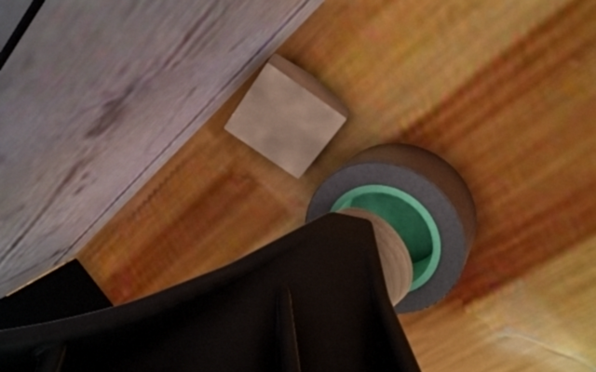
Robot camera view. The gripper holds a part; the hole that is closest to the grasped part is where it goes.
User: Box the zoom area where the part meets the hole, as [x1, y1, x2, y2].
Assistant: [290, 120, 510, 340]
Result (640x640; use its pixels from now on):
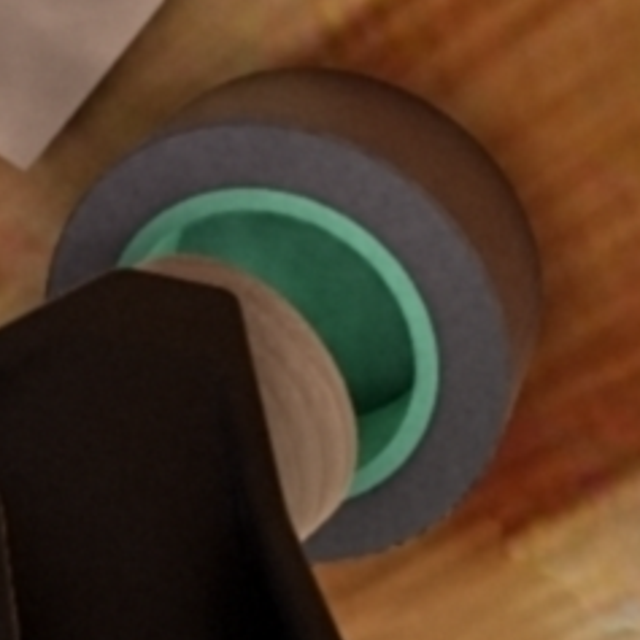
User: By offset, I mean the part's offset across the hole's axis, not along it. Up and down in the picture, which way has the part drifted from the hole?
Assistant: Up
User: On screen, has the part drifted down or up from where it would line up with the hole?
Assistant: Up
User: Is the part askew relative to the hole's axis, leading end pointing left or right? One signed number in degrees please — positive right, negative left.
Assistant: 17
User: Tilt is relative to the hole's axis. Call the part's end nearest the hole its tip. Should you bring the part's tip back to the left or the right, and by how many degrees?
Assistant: The left, 17°
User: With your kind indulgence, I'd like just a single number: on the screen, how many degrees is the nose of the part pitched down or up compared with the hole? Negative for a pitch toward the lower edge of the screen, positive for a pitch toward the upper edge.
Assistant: +7°
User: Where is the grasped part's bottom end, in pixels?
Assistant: (222, 395)
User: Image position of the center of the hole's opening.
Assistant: (263, 352)
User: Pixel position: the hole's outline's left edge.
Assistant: (121, 326)
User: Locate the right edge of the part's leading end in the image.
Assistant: (358, 449)
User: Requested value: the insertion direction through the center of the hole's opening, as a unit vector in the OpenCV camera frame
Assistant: [0.41, -0.32, 0.86]
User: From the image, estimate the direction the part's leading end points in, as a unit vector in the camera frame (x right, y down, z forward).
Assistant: [0.65, -0.38, 0.66]
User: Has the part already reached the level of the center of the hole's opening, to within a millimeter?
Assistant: No
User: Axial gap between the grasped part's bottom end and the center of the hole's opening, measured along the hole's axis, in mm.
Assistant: 18 mm
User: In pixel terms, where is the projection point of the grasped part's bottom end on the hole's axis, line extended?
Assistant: (212, 424)
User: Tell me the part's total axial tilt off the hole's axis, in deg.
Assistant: 18
